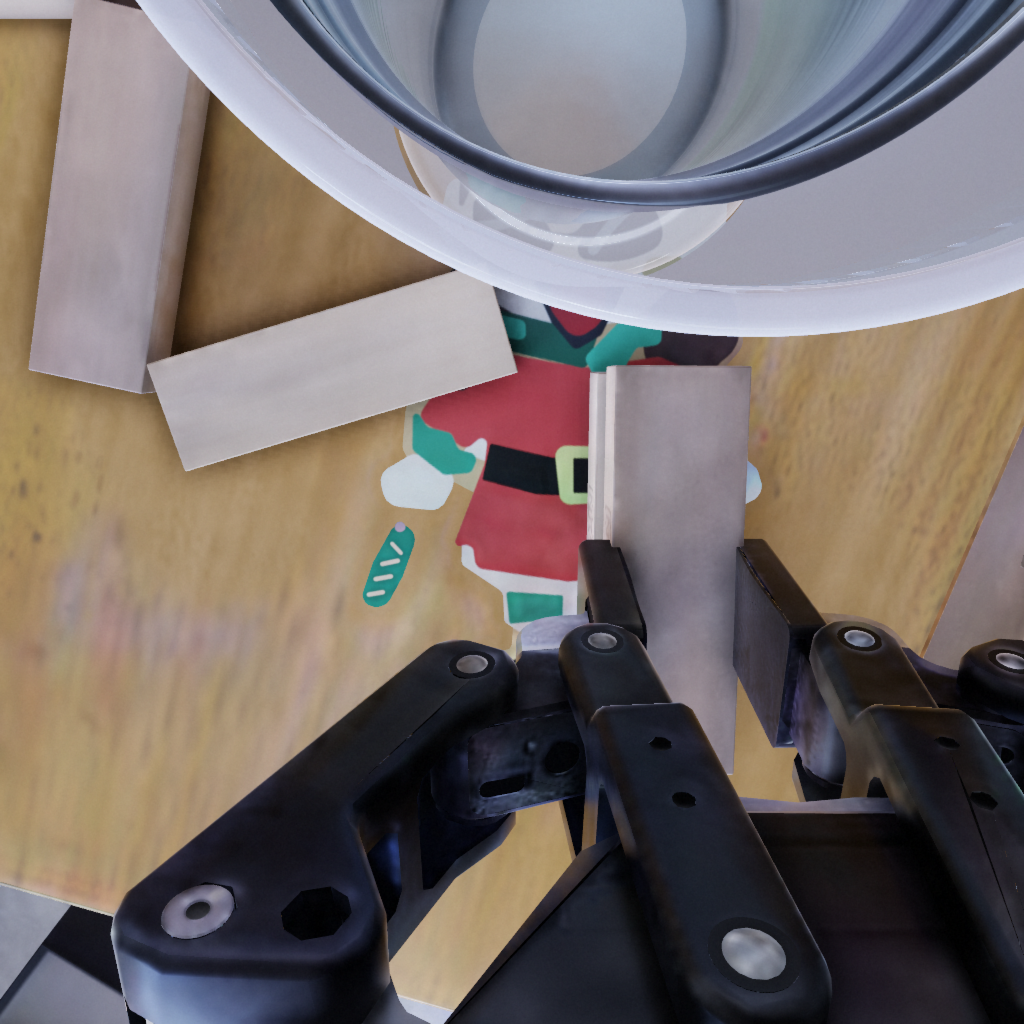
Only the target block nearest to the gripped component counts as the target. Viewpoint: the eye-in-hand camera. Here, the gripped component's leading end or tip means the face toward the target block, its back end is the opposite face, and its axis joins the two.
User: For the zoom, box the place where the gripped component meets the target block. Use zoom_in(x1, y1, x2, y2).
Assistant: zoom_in(250, 230, 860, 840)
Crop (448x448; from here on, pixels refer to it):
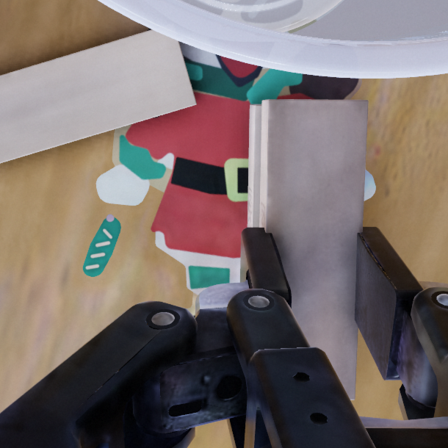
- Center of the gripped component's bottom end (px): (303, 243)
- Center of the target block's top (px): (291, 230)
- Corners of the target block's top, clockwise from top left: (254, 103), (337, 104), (326, 349), (248, 349)
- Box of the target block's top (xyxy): [248, 103, 337, 349]
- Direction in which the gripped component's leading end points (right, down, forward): [-0.01, -0.15, 0.99]
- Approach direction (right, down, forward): [-0.02, -0.17, 0.98]
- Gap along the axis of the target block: 22.9 mm
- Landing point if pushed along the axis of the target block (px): (288, 226)
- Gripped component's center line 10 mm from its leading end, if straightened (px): (310, 252)

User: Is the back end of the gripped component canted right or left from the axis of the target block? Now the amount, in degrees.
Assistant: 1° left

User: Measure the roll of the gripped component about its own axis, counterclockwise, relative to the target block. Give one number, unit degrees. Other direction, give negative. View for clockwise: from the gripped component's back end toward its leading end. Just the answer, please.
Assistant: 0

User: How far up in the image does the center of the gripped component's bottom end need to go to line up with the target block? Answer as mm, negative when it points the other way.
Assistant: -1.4

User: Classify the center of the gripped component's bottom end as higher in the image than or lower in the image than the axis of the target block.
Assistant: Higher

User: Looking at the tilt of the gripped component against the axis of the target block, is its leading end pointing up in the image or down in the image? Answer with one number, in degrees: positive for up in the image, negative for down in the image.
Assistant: -1

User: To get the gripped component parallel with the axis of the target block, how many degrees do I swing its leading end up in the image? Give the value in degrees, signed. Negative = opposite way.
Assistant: 1
